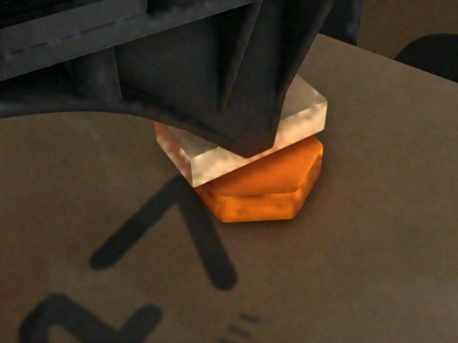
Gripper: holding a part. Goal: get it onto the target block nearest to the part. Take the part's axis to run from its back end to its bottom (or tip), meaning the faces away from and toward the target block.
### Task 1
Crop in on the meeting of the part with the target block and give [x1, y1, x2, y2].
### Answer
[140, 0, 390, 250]
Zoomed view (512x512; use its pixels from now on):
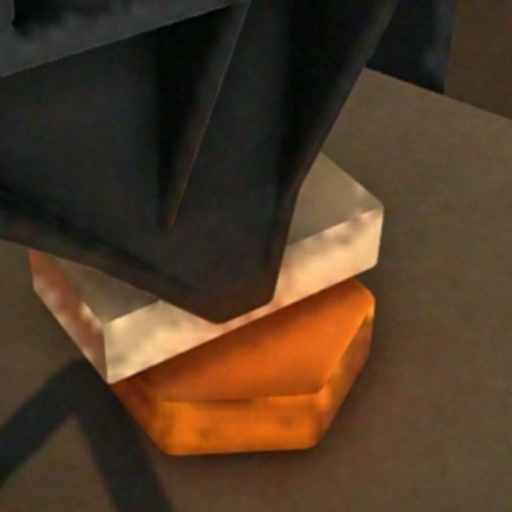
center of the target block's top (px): [231, 303]
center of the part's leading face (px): [206, 279]
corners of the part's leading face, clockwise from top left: [32, 291], [289, 187], [379, 267], [107, 388]
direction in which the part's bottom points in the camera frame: [0.02, 0.70, 0.71]
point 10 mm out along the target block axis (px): [231, 263]
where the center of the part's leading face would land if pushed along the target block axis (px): [207, 291]
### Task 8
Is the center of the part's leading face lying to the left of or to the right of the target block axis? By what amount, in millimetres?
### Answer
left, 5 mm
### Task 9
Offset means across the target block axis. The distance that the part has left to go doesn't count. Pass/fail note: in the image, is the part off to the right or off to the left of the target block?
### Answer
Off to the left
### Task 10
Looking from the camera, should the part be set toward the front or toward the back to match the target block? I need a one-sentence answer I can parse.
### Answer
It should be set toward the front.
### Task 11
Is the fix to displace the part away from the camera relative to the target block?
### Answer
No
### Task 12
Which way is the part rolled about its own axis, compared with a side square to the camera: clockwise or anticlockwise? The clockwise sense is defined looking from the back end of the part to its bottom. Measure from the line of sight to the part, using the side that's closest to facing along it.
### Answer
anticlockwise
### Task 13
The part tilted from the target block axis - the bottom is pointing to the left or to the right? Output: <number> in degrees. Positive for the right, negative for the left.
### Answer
-1
